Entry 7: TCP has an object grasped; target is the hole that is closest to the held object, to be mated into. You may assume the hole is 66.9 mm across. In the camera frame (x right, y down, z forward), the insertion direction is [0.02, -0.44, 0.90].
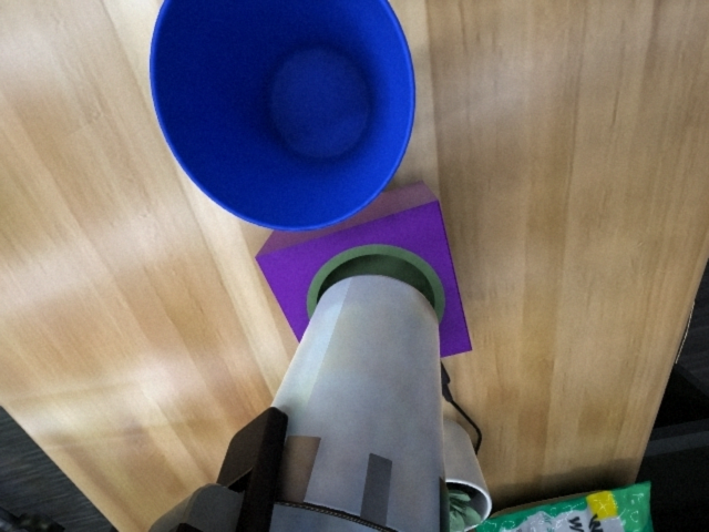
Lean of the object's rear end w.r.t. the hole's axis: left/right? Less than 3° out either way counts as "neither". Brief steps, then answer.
Leading end at (376, 318)
50 mm back along its center line: (359, 403)
If it were straight, that would be at (382, 391)
The difference has a component of 23.6 px left
At about 2.41 px/mm, that's 23.6 / 2.41 = 9.8 mm
Its rear end leans asin(9.8 / 50) = 11° that way, so its leading end points right
Final answer: left
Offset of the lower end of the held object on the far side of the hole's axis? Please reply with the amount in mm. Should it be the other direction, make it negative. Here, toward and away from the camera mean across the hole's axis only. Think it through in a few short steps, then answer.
Leading end at (376, 318), hole at (375, 308)
Gap along the axis ≈ 9.0 mm
Pushed straight in, it lands at (376, 309)
Its miss has a component of 1.3 px away from the camera
Scale that way ≈ 1.48 px/mm
Offset = 1.3 / 1.48 = 0.9 mm
Final answer: +0.9
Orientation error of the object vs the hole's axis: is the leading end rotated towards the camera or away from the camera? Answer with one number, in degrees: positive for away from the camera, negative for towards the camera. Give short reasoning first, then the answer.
If it were straight, the object would be seen about 36° from end-on
It's seen about 46° from end-on
Its rear end leans 46 - 36 = 10° away from the camera, so its leading end points towards the camera
Final answer: -10
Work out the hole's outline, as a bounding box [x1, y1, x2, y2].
[316, 254, 434, 353]
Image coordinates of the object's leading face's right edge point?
(436, 323)
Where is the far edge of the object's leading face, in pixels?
(381, 355)
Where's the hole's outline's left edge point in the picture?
(317, 311)
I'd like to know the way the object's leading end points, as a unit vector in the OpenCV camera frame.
[0.20, -0.59, 0.78]
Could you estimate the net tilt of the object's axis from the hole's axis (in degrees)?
15
